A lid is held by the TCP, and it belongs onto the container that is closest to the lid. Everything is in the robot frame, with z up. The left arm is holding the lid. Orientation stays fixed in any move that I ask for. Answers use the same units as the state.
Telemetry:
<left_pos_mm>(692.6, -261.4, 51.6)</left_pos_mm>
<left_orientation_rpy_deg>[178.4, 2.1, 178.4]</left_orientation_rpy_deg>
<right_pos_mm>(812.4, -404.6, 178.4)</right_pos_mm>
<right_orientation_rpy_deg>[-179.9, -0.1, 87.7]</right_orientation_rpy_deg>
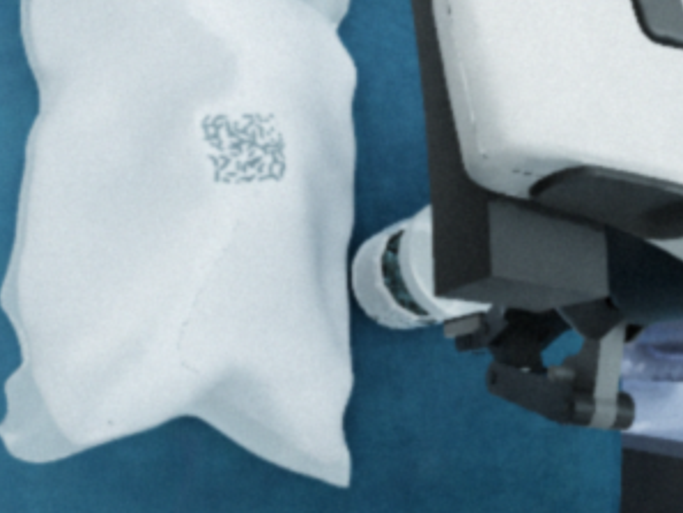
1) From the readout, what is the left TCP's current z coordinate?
51.6
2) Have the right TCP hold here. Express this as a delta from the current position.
(0.0, 0.0, 0.0)
